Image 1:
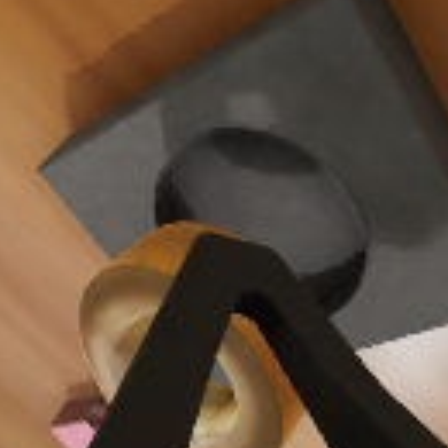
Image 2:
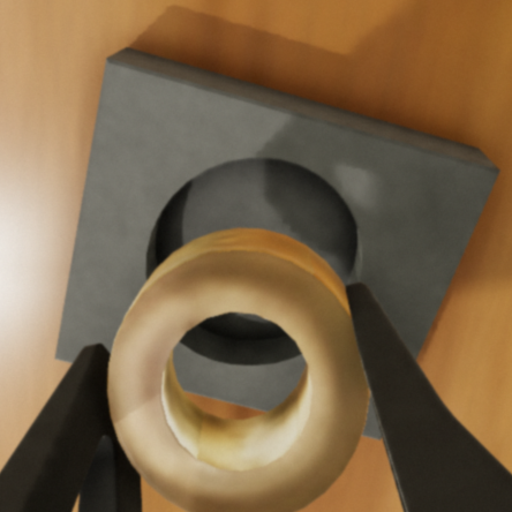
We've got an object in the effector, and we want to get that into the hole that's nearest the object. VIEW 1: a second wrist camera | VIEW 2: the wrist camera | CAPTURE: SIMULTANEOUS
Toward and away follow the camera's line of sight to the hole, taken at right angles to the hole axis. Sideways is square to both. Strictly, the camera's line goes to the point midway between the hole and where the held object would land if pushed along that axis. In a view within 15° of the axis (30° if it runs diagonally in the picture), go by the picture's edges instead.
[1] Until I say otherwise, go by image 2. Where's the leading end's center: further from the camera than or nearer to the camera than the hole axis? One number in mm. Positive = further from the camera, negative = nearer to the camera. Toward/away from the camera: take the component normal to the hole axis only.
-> 2.7
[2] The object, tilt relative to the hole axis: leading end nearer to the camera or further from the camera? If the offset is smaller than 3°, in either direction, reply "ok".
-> Further
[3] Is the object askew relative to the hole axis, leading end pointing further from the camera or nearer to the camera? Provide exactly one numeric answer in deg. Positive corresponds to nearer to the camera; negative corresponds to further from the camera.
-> -11.4
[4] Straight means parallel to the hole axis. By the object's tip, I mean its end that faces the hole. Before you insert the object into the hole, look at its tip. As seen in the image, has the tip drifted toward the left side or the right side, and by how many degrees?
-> The right side, 3.8 degrees
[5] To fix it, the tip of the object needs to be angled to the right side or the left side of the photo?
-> It needs to be angled to the left side.
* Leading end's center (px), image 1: [219, 332]
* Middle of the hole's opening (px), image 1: [256, 236]
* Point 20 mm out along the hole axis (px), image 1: [228, 292]
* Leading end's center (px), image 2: [238, 352]
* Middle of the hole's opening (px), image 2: [252, 269]
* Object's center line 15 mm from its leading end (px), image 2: [227, 387]
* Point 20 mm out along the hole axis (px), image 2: [246, 314]
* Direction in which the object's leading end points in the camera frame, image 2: [0.08, -0.20, 0.98]
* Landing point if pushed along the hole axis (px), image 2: [248, 279]
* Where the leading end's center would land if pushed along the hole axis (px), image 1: [263, 246]
